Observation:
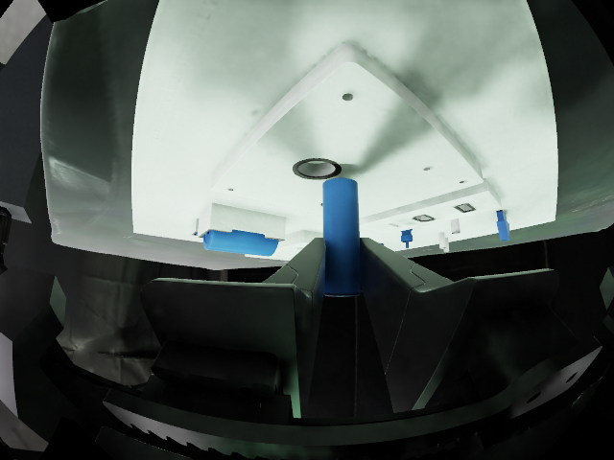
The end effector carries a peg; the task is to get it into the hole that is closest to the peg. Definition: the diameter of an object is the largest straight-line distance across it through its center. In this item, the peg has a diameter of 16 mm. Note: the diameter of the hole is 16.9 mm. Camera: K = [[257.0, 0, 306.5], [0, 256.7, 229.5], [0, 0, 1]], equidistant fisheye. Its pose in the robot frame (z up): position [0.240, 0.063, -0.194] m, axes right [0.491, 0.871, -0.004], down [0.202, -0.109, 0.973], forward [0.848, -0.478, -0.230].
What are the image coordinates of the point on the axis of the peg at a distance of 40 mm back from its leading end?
(341, 273)
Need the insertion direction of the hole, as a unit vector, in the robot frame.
[0.00, 0.00, -1.00]
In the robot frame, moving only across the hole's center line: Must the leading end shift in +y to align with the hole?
No
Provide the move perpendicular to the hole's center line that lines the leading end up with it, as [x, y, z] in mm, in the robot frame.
[-6.0, -8.8, 0.0]
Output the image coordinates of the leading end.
(340, 183)
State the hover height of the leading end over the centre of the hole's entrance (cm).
0.6 cm
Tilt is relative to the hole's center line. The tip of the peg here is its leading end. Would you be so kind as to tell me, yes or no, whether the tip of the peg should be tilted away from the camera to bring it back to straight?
Yes
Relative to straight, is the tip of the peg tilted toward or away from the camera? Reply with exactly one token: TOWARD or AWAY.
TOWARD
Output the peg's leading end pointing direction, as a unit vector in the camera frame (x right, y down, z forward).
[0.00, -0.99, 0.15]
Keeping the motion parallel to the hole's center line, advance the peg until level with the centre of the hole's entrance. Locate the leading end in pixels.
(339, 171)
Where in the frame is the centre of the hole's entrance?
(316, 170)
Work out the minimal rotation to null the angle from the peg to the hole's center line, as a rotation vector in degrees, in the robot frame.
[-2, -4, 0]
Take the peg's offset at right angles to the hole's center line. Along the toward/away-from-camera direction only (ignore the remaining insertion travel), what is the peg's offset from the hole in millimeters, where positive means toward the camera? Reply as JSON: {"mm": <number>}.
{"mm": -2}
